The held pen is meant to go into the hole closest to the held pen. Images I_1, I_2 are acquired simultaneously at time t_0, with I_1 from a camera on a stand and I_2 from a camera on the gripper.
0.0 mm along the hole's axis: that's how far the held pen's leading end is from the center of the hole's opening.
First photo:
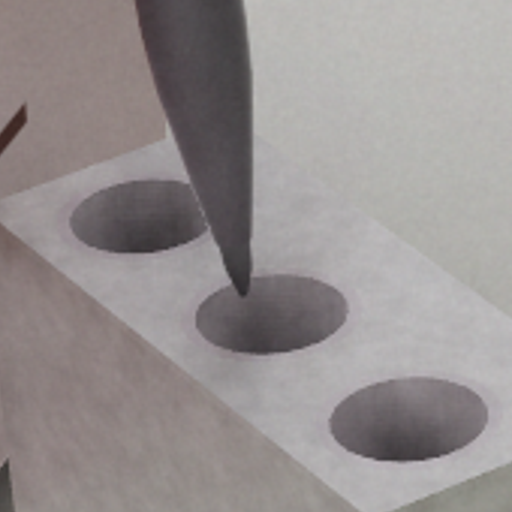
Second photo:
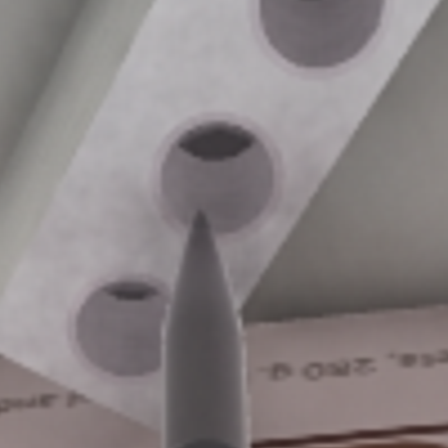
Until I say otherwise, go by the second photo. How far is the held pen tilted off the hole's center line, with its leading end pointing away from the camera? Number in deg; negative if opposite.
-5
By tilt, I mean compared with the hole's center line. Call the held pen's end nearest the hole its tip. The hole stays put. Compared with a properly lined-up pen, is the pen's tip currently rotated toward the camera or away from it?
The tip is rotated 5° toward the camera.
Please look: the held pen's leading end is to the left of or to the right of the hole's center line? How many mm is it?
1.8 mm left
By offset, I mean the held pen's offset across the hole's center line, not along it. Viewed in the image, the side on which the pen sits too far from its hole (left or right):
Left
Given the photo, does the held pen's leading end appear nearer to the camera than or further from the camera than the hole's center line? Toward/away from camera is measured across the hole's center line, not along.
Further
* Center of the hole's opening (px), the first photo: [271, 314]
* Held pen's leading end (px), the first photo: [243, 294]
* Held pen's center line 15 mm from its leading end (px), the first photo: [213, 124]
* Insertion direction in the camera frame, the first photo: [0.08, 0.86, 0.50]
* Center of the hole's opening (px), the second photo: [217, 180]
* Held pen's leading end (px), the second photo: [200, 212]
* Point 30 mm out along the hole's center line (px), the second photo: [220, 339]
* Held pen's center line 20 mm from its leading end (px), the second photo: [201, 329]
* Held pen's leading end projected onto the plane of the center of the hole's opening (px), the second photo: [200, 212]
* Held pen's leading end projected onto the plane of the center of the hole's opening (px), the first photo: [243, 295]
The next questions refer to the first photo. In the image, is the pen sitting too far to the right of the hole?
No
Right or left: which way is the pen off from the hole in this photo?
It's off to the left.
